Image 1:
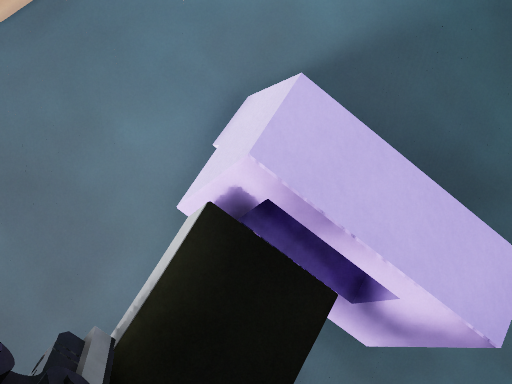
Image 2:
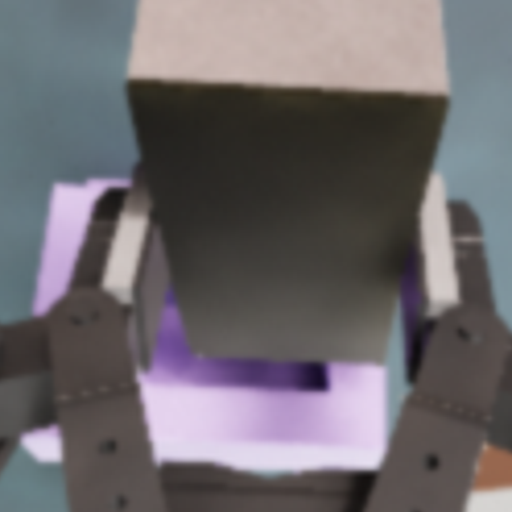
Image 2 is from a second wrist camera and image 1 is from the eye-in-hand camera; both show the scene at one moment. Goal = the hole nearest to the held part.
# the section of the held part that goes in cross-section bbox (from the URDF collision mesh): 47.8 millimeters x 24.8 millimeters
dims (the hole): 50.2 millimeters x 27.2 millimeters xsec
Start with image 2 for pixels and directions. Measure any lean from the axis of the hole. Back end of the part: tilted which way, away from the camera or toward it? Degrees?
Away from the camera, 2.6°
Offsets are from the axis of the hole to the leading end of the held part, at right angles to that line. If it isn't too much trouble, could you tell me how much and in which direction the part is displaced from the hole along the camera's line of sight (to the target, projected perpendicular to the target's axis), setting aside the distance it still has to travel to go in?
2.2 mm away from the camera
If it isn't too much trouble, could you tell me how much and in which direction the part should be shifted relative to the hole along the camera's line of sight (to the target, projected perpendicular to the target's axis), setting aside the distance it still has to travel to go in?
2.2 mm toward the camera
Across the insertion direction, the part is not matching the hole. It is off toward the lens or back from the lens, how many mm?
Back from the lens, 2.2 mm.
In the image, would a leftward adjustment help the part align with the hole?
Yes
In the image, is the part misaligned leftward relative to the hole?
No
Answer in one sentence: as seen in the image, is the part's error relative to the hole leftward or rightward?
Its error is rightward.
